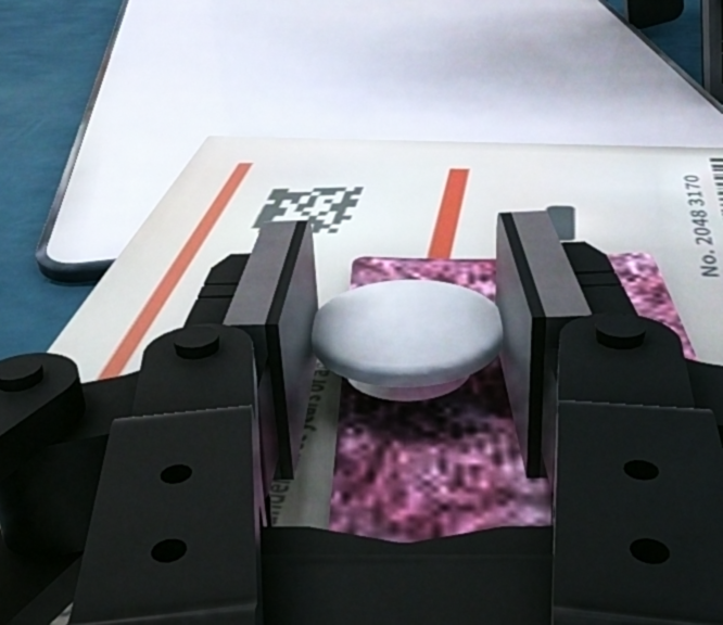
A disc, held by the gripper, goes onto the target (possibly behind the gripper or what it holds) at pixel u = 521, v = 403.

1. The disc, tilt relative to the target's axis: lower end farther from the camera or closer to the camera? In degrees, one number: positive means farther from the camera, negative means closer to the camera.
-8
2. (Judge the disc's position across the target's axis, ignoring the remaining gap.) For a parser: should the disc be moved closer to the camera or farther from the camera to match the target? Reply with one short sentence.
It should be moved closer to the camera.
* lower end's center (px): (407, 367)
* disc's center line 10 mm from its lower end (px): (405, 309)
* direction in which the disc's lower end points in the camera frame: [0.08, 0.89, 0.44]
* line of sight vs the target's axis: 50°
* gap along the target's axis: 3 mm
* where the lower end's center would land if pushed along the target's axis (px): (408, 384)
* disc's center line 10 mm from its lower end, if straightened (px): (406, 314)
